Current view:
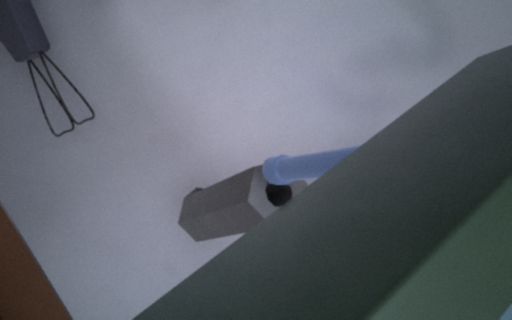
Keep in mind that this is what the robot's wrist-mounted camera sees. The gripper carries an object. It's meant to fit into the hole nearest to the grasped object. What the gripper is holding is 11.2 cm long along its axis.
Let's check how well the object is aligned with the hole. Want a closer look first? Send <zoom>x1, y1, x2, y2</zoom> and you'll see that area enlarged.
<zoom>200, 100, 330, 230</zoom>
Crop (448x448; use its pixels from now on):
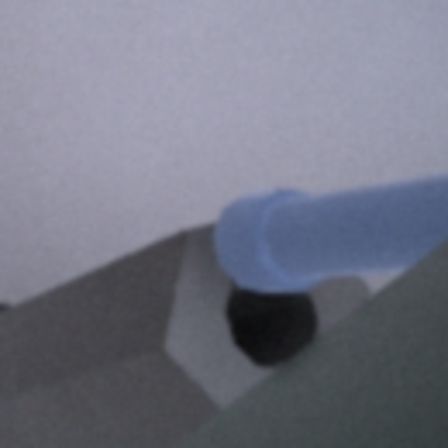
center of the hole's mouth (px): (271, 318)
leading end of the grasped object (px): (252, 244)
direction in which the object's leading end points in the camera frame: [-0.36, 0.07, 0.93]
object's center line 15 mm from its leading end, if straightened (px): (352, 204)
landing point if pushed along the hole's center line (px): (228, 253)

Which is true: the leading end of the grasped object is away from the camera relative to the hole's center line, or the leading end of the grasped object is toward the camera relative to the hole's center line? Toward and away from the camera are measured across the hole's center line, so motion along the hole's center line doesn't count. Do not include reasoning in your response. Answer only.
toward

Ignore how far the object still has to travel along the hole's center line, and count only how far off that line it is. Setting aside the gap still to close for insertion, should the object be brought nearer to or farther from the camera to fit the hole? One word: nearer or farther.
farther

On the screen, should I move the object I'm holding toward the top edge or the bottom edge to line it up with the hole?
bottom

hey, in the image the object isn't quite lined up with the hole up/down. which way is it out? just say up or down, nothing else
up

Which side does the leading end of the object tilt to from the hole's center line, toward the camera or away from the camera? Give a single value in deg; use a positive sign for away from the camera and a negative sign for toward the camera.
6

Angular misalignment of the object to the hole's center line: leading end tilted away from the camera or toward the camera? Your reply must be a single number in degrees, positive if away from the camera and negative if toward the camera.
6
